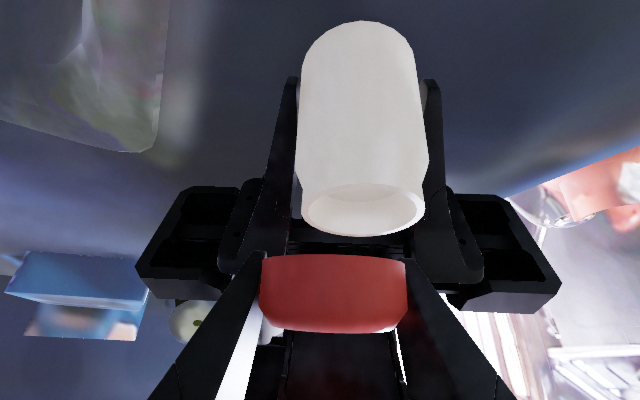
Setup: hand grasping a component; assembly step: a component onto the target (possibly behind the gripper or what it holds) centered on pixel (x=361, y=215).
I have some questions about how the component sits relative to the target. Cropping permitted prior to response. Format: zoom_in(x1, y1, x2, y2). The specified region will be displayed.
zoom_in(210, 130, 460, 380)
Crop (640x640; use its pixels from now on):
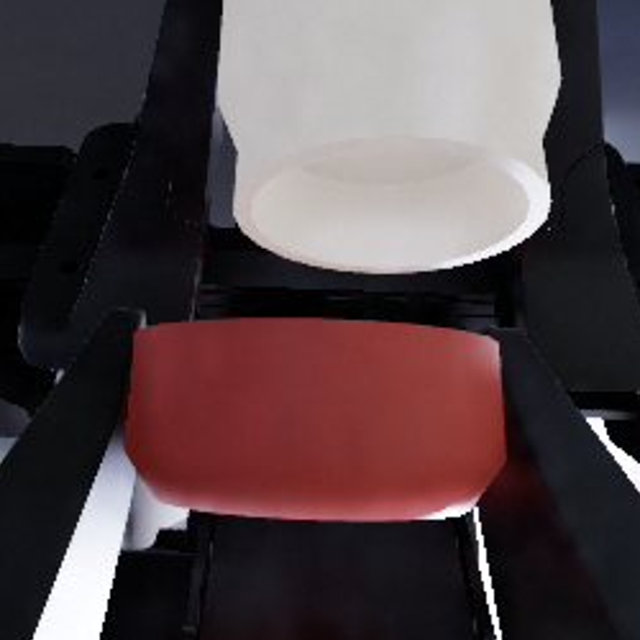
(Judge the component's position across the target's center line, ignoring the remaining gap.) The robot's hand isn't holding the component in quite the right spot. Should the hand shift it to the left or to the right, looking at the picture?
It should shift it to the right.
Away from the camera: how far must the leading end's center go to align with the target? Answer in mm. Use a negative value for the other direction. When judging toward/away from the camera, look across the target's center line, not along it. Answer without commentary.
-11.7
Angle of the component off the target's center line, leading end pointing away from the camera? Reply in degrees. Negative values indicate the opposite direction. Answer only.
-9
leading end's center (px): [313, 343]
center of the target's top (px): [387, 218]
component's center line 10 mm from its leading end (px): [311, 433]
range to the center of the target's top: 8.0 cm
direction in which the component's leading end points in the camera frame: [0.03, -0.94, 0.33]
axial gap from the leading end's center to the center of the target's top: 10.9 mm
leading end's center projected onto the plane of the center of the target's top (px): [315, 257]
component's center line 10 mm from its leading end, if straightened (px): [311, 432]
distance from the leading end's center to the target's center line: 14.4 mm
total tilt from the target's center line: 9°
